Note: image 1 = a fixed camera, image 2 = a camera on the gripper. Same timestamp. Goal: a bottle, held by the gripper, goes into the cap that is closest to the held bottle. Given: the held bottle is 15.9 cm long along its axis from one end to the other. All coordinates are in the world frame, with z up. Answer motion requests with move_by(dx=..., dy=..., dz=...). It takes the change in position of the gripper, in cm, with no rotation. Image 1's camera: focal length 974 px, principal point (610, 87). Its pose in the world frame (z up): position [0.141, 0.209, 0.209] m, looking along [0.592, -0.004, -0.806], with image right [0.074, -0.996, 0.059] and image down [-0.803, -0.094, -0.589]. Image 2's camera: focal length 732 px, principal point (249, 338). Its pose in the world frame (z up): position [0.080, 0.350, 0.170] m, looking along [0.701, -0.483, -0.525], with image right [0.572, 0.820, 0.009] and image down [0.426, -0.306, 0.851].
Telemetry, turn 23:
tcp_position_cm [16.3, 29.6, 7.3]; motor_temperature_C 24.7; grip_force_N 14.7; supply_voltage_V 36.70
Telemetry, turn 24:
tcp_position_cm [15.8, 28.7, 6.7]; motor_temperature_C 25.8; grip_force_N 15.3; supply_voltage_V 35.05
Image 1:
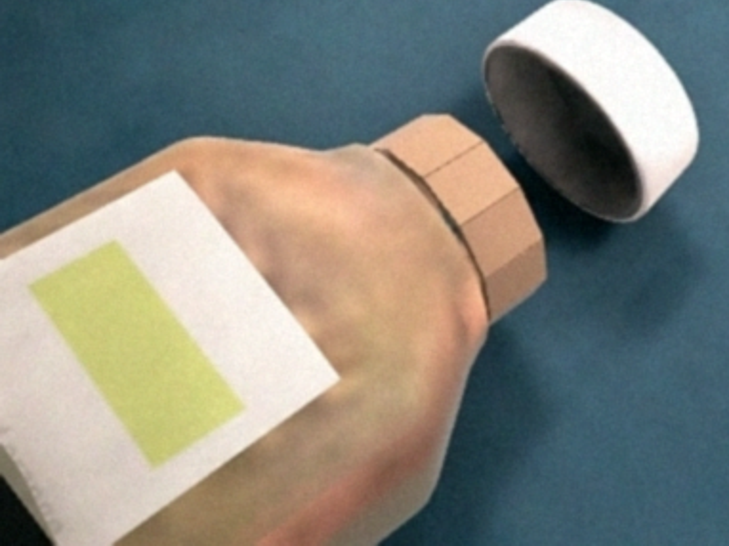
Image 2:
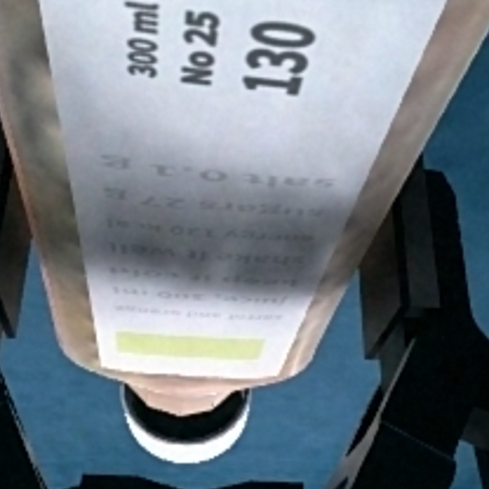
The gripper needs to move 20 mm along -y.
move_by(dx=0.0, dy=-2.0, dz=0.0)
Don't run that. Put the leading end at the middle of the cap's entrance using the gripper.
move_by(dx=1.7, dy=-1.2, dz=-0.2)
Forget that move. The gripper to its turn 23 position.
move_by(dx=0.5, dy=0.9, dz=0.6)
